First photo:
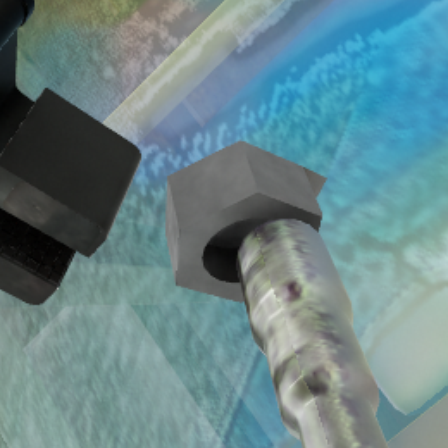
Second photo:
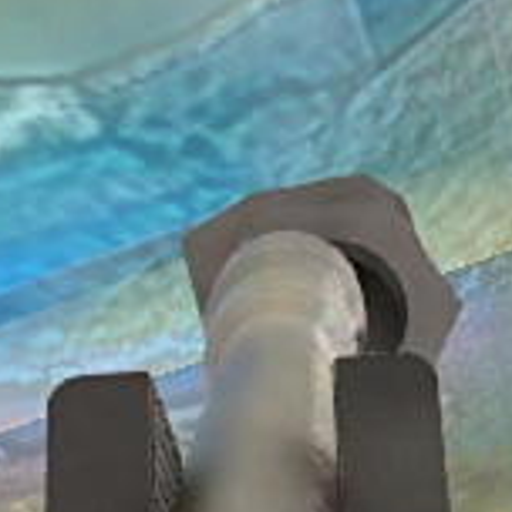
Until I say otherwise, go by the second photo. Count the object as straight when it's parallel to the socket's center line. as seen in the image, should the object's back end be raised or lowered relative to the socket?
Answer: it should be raised.
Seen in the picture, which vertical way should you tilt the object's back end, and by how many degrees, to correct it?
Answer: Up, 18°
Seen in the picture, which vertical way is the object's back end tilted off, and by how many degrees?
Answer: Down, 18°
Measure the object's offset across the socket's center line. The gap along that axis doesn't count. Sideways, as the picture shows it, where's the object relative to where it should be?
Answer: Too far left
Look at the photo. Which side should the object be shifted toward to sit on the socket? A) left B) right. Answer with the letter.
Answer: B
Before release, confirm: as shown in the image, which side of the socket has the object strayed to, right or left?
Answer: Left
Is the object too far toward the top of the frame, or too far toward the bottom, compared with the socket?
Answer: Too far toward the top
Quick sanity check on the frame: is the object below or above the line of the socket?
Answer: Above
